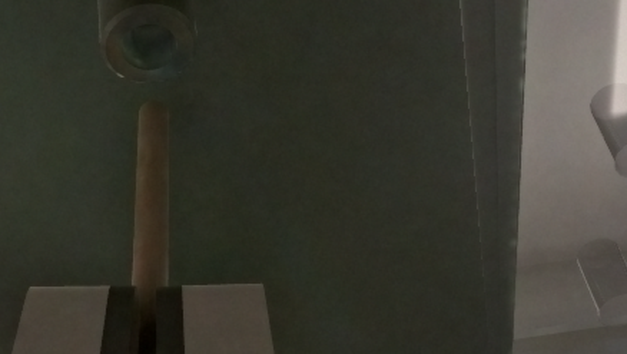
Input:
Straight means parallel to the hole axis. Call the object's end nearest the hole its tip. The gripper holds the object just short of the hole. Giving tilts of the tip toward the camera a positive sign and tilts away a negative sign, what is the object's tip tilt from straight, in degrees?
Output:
-7°
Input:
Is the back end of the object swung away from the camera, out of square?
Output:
No
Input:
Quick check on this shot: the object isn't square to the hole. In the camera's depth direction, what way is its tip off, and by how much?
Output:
Away from the camera, 7°
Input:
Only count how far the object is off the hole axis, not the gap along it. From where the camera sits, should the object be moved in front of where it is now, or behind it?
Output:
in front
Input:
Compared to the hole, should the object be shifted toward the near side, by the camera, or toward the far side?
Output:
Toward the near side, 5.1 mm.
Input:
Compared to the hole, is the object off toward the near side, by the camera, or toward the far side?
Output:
Toward the far side, 5.1 mm.
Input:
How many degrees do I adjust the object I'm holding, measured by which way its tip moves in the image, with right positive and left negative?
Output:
-4°
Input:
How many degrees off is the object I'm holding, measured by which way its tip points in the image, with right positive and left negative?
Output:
4°
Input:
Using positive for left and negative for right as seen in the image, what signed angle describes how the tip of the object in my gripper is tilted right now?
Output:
-4°
